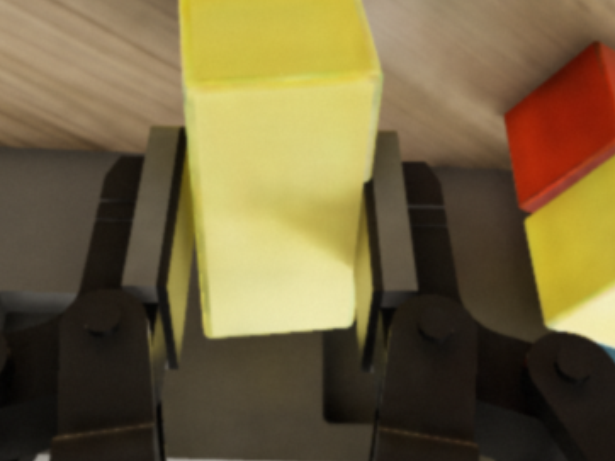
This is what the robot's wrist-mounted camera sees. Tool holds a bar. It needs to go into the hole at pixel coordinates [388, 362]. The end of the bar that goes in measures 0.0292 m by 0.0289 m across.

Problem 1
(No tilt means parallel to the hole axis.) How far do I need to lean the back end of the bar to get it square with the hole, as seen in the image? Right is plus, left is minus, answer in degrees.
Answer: 3.6°

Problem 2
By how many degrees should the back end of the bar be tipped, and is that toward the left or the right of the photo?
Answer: 3.6°, toward the right.

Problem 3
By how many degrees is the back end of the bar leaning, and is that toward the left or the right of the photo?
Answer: 3.6°, toward the left.

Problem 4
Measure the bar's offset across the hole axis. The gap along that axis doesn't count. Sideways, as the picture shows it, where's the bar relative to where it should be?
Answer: Too far left

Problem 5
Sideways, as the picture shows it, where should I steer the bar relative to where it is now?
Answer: Further right

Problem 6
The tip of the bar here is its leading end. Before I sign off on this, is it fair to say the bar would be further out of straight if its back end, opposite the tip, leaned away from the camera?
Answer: Yes

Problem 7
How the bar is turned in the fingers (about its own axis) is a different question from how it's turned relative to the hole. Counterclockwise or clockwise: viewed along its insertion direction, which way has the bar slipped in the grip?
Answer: It has slipped counterclockwise in the grip.

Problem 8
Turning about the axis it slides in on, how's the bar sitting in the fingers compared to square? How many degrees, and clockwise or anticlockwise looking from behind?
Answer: 6.9 degrees anticlockwise

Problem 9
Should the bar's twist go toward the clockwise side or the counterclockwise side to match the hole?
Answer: clockwise

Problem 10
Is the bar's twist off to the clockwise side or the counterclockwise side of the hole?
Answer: counterclockwise

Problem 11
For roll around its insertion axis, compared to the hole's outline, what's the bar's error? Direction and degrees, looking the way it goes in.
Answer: Counterclockwise 7.0°
